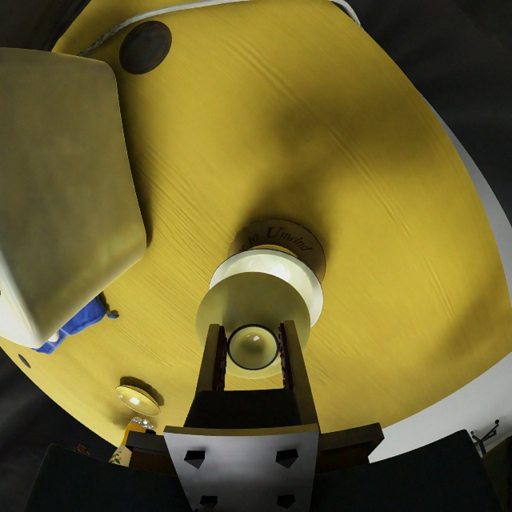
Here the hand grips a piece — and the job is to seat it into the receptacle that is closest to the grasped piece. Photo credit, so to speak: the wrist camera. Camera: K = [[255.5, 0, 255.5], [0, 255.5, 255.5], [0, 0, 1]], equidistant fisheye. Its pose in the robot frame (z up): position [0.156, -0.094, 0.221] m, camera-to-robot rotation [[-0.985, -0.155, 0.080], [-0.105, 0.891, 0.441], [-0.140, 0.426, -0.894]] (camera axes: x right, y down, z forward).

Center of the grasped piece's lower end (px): x=253, y=328
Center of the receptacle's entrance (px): x=264, y=302
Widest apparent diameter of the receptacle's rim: 110 px
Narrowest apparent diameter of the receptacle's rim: 90 px
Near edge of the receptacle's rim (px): x=275, y=252
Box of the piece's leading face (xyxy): [196, 271, 310, 377]
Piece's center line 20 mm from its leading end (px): x=253, y=340
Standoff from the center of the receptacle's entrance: 37.7 mm
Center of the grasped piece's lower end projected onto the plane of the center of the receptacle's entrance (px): x=260, y=296

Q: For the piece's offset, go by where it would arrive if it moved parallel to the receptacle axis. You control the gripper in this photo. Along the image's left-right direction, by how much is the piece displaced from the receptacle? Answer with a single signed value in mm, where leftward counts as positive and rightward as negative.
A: +4.3 mm

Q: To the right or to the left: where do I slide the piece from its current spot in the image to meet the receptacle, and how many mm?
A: To the right, 4.3 mm

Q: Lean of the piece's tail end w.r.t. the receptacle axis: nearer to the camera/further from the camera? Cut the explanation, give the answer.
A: Nearer

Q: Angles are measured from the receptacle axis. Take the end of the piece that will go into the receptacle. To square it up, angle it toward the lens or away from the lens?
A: Toward the lens

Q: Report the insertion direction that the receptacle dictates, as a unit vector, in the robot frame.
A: [0.00, 0.00, -1.00]

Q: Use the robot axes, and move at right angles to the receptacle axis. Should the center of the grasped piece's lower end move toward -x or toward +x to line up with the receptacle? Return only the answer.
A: -x

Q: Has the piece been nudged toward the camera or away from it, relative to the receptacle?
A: Toward it

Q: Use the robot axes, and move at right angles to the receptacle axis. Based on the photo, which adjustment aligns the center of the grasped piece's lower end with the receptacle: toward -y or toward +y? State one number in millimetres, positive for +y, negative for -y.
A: 4.9

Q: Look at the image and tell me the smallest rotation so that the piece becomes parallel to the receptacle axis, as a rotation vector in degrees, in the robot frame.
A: [-22, 6, 0]

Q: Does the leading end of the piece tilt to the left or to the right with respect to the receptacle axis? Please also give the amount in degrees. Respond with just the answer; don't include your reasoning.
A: 5° left

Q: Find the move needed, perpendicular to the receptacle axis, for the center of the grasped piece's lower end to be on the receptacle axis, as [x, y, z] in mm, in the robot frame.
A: [-4.1, 4.9, 0.0]
